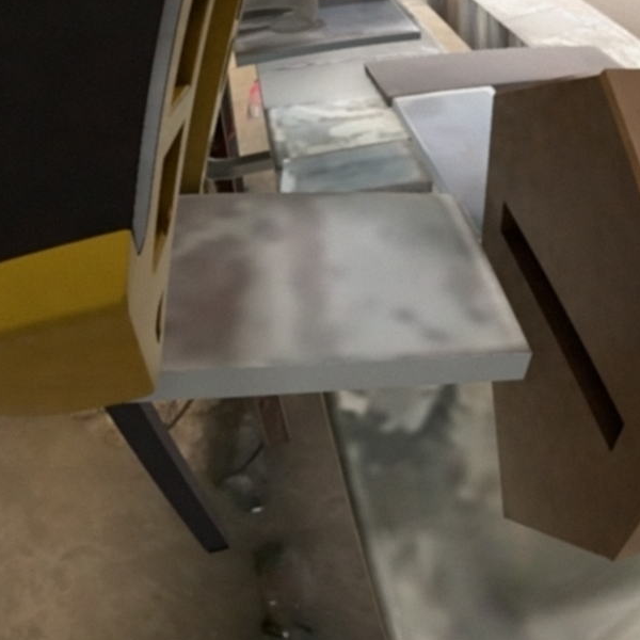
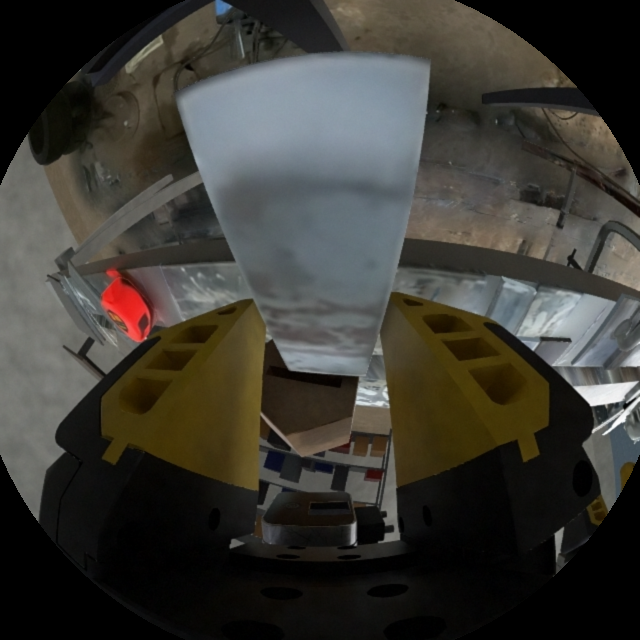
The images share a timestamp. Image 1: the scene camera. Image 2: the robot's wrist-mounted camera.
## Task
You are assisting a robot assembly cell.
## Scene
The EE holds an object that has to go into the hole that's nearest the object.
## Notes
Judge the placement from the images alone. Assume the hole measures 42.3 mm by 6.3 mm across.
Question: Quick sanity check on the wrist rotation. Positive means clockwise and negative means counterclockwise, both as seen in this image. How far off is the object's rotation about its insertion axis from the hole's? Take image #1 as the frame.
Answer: -6°
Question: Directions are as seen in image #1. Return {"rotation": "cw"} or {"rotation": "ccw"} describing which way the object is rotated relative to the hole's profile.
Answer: {"rotation": "ccw"}
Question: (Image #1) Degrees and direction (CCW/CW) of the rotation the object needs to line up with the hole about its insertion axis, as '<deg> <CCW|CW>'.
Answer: 6 CW
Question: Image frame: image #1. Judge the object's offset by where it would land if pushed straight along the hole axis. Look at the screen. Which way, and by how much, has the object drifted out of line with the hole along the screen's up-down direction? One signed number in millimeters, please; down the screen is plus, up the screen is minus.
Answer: -6.6 mm
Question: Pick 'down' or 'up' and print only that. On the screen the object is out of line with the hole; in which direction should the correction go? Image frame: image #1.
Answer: down
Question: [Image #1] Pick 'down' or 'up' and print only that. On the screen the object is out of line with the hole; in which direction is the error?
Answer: up
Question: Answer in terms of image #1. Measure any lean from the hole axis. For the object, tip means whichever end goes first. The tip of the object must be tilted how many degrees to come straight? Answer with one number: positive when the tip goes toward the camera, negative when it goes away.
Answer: +5°
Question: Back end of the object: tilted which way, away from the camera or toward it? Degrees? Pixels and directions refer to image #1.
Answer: Toward the camera, 5°
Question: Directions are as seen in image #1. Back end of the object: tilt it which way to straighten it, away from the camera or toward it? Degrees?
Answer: Away from the camera, 5°
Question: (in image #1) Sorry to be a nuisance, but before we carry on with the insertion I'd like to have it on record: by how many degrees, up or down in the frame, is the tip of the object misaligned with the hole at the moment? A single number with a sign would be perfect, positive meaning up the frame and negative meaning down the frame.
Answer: -8°
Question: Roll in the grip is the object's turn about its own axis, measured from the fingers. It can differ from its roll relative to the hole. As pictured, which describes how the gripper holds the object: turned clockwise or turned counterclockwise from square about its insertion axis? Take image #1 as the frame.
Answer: It's held turned clockwise from square.
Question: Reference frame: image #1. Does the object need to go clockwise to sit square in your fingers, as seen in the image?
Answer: No
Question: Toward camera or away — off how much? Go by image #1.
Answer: 11.6 mm away from the camera.
